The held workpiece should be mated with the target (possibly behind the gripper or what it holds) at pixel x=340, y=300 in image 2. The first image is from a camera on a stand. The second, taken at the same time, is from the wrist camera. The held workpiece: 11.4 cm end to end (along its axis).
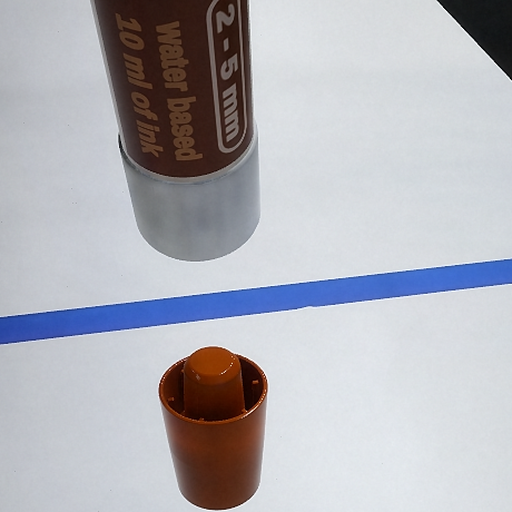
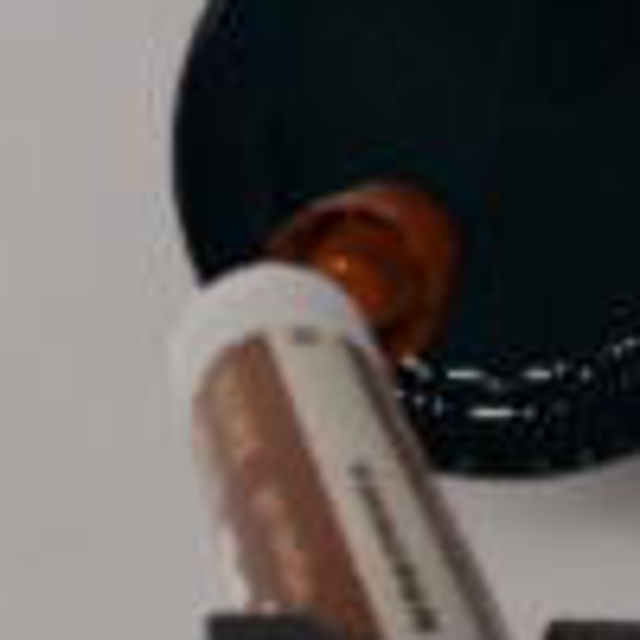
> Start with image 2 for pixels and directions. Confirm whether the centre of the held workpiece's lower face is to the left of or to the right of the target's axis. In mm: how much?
left, 2 mm
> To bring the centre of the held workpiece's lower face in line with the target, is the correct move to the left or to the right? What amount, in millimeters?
right, 2 mm
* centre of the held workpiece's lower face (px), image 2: (269, 358)
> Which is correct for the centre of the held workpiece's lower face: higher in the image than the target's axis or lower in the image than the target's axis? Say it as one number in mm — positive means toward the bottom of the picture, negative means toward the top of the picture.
0
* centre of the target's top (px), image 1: (211, 360)
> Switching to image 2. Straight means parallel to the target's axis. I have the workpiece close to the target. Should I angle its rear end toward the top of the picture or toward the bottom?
Top
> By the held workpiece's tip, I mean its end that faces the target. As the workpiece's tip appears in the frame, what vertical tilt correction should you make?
Tip tilted down
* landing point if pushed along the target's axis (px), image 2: (322, 302)
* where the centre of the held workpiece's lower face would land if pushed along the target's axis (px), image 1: (207, 353)
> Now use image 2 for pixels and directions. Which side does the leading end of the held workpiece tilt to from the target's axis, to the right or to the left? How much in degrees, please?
left, 18 degrees
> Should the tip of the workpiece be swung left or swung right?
It should be swung right.
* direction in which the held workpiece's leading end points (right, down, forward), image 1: [0.00, 0.51, 0.86]
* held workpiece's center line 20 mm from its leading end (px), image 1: (184, 109)
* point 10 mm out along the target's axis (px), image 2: (322, 320)
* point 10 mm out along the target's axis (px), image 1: (208, 311)
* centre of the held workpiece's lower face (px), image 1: (198, 212)
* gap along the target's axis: 27 mm
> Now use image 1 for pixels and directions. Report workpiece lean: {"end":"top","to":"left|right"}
{"end":"top","to":"left"}
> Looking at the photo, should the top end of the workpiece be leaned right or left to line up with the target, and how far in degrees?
Right, 3°
